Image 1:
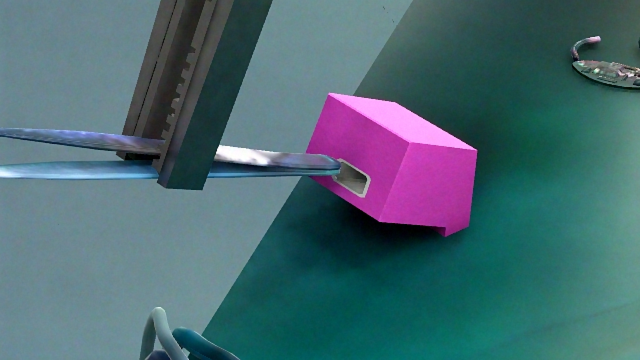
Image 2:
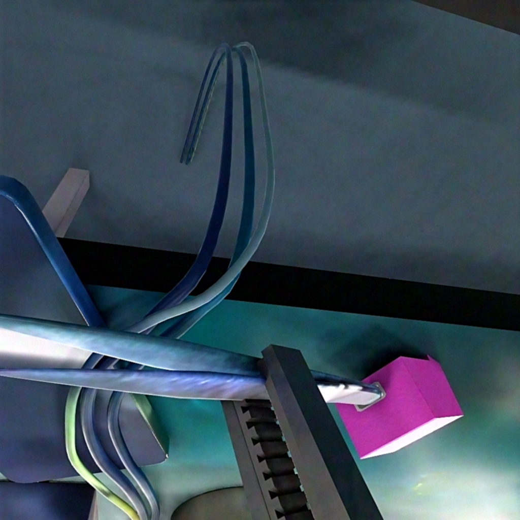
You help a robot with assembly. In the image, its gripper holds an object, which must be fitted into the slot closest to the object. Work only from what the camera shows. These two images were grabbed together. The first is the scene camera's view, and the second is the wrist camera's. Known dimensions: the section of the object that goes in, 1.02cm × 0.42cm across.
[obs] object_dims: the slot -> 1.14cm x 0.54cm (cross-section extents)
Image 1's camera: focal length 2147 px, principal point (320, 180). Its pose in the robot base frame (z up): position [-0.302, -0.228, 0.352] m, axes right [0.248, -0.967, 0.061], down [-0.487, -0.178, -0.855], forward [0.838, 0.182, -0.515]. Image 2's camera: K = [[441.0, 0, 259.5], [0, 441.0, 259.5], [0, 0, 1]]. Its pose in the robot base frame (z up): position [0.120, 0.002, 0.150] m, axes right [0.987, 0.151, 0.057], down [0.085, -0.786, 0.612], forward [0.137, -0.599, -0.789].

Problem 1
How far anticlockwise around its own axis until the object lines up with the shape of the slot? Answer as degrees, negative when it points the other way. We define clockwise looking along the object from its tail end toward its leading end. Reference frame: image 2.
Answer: -3
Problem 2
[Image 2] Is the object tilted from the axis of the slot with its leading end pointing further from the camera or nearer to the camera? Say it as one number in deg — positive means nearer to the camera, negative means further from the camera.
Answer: 1
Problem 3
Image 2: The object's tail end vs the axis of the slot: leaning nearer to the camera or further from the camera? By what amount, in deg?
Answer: further, 1°
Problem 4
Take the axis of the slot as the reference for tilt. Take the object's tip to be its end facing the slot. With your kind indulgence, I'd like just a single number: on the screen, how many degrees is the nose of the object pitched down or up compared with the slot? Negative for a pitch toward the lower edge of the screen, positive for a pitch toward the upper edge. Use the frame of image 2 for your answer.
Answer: -4°
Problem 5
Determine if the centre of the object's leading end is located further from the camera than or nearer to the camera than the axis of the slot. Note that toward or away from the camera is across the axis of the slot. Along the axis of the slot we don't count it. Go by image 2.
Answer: nearer
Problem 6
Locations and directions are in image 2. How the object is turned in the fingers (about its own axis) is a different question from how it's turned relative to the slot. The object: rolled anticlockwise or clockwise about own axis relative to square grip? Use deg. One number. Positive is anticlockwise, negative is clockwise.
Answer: 2
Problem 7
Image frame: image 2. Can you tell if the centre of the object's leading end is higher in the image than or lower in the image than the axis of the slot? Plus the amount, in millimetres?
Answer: higher, 0.1 mm
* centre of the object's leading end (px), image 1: (334, 164)
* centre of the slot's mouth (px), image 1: (351, 177)
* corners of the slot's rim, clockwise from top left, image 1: (340, 160), (368, 177), (361, 195), (333, 178)
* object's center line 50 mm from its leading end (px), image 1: (198, 160)
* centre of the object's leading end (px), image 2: (373, 396)
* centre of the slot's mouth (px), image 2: (368, 396)
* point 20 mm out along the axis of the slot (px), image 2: (340, 396)
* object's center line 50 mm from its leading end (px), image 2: (289, 384)
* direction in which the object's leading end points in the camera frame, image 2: [0.66, 0.28, 0.70]
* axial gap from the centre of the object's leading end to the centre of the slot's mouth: 3.9 mm
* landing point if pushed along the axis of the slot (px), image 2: (378, 396)
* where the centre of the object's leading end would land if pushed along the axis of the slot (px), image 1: (343, 165)
